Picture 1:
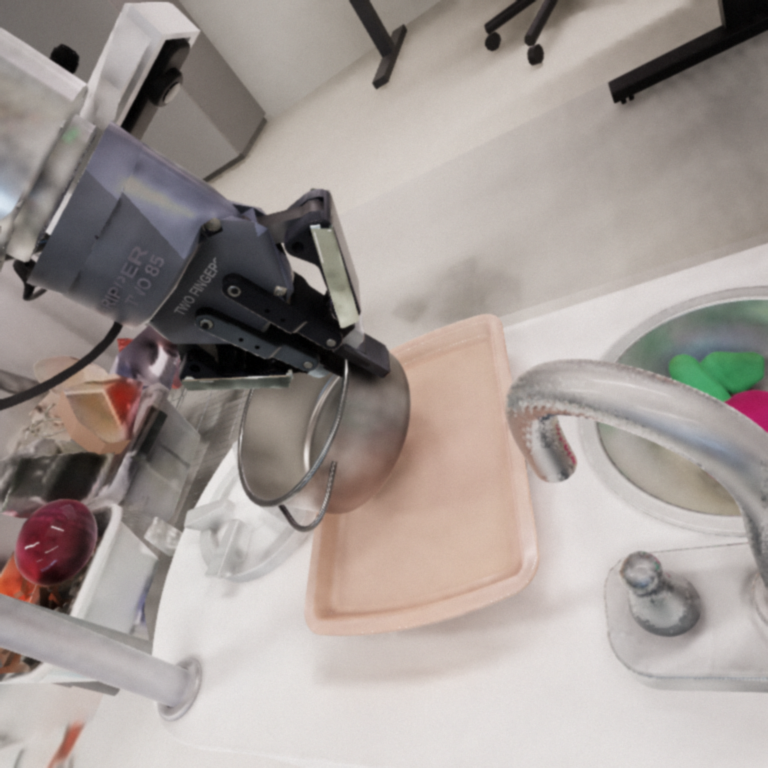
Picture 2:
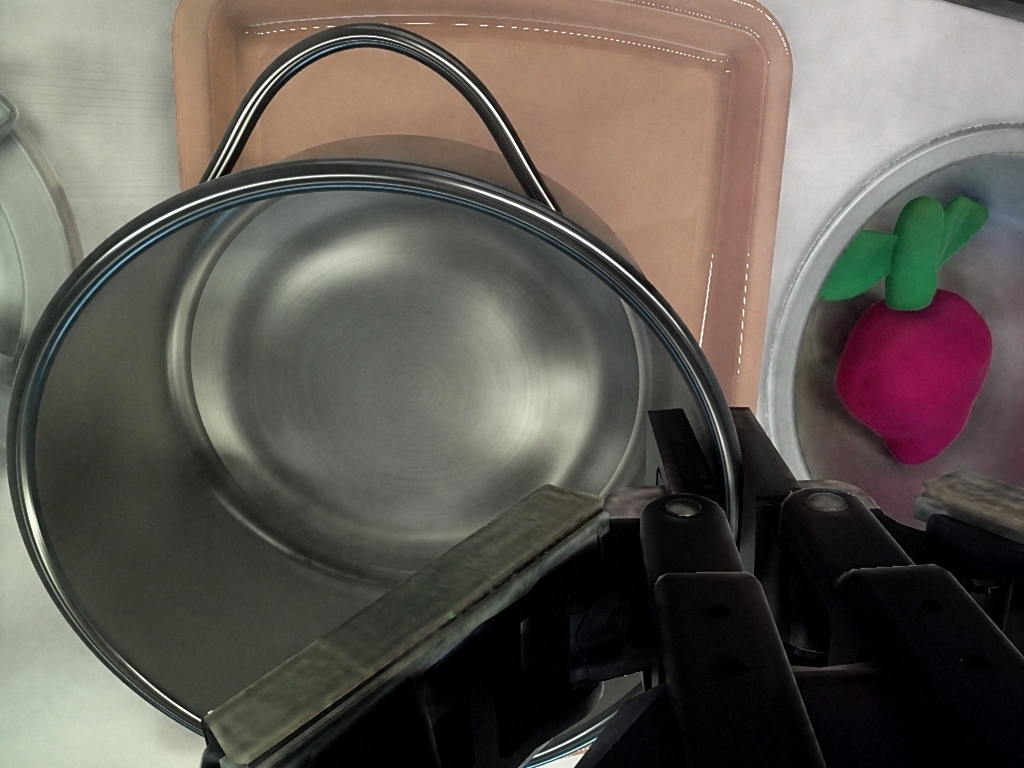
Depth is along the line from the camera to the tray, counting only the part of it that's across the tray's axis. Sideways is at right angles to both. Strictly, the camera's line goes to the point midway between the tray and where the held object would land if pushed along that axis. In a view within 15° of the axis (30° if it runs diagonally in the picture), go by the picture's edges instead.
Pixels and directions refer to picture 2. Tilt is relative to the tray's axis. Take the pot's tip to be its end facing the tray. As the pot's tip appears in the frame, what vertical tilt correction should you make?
Tip tilted down
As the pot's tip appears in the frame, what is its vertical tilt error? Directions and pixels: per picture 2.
Tip tilted up
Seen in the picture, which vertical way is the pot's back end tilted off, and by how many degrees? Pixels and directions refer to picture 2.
Down, 10.2°
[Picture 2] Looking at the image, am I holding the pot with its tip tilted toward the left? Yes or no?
No
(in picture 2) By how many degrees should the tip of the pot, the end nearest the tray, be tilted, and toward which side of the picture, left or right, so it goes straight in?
16.5° to the left
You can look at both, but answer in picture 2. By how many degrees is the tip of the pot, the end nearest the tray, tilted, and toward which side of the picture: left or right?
16.5° to the right
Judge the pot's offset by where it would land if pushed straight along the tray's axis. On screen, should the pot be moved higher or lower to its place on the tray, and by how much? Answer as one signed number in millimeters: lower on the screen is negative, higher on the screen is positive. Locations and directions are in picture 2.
-14.9 mm
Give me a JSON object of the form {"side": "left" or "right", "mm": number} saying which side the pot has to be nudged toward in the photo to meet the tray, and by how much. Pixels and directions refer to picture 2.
{"side": "right", "mm": 25.6}
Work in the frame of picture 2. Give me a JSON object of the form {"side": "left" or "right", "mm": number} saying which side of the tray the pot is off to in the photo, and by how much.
{"side": "left", "mm": 25.6}
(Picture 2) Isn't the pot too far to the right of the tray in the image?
No
